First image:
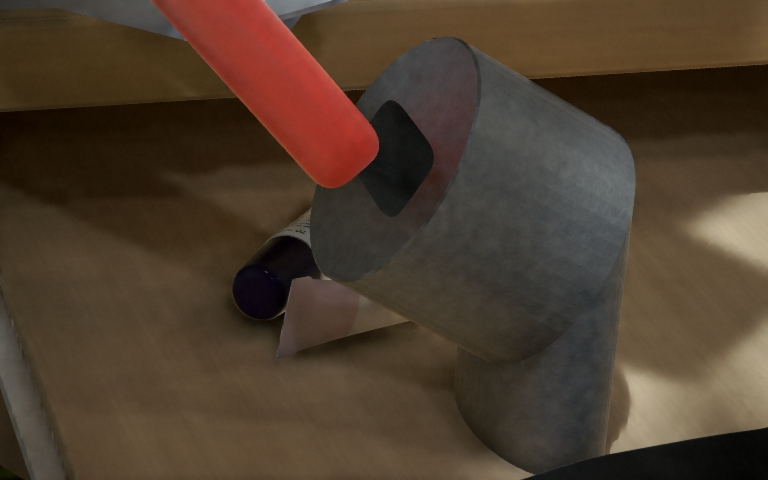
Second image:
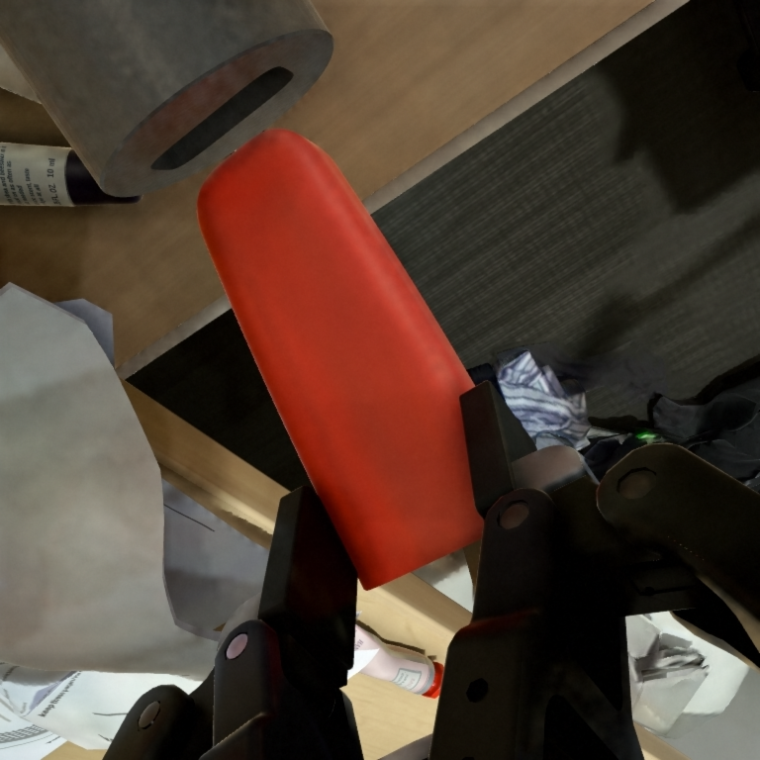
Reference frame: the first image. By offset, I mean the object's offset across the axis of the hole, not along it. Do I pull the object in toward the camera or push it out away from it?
Pull it in toward the camera, 3 mm.
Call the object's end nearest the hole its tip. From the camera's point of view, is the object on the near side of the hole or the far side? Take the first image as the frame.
The far side.
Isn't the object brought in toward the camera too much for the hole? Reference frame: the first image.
No
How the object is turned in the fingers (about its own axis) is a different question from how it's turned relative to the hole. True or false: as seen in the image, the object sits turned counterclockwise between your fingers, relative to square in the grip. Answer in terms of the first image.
True
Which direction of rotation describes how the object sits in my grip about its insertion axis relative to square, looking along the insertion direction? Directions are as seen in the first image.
Counterclockwise
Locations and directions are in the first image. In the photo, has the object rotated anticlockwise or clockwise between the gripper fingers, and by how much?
It has rotated 3° anticlockwise between the fingers.
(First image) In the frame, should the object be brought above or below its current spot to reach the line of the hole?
Above
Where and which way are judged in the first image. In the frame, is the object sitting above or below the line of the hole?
Below
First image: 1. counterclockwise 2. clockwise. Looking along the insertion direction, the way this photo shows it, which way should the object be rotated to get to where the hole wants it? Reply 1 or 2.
2
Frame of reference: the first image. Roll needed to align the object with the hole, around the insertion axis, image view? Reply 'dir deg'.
cw 2
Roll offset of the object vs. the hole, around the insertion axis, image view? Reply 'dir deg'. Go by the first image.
ccw 2
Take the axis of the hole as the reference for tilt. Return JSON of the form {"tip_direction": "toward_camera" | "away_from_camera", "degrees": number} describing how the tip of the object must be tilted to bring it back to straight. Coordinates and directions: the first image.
{"tip_direction": "toward_camera", "degrees": 4}
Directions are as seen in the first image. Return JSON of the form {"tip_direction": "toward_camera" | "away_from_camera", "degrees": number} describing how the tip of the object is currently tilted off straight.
{"tip_direction": "away_from_camera", "degrees": 4}
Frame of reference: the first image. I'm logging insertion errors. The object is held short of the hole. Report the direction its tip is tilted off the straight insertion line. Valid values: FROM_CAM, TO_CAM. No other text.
FROM_CAM
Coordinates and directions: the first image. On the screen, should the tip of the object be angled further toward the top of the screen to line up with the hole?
Yes
